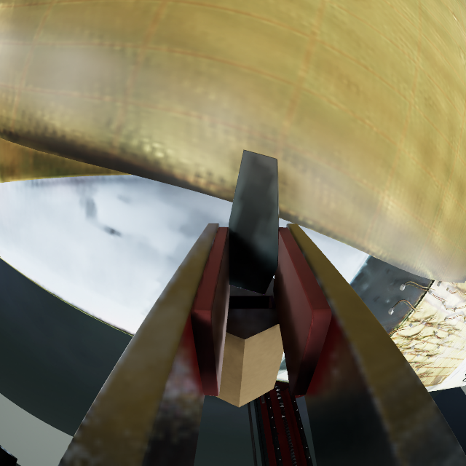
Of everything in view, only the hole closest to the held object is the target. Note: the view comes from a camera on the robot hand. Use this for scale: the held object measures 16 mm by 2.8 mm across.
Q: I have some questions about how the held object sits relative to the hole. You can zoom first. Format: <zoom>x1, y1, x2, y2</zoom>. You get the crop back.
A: <zoom>140, 130, 370, 360</zoom>
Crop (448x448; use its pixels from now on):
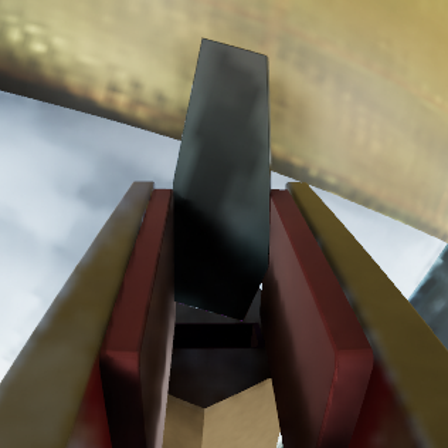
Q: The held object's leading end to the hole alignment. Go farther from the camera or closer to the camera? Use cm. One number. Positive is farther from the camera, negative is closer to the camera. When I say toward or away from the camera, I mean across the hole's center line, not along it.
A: +0.01
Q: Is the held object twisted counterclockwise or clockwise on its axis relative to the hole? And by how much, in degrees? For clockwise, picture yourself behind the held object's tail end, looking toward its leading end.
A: 18 deg clockwise
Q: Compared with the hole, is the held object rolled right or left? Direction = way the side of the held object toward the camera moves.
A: Left
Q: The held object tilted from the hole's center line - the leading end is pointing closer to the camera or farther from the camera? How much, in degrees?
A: 12 deg closer
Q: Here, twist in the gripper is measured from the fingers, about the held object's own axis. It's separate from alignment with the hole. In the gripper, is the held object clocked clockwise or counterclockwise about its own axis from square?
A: Clockwise
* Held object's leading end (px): (217, 315)
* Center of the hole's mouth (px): (198, 335)
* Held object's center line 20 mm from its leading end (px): (223, 193)
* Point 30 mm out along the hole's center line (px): (206, 162)
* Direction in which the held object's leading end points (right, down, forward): [-0.03, 0.99, 0.15]
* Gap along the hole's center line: 0.45 cm
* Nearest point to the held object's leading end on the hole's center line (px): (199, 314)
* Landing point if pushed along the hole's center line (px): (215, 337)
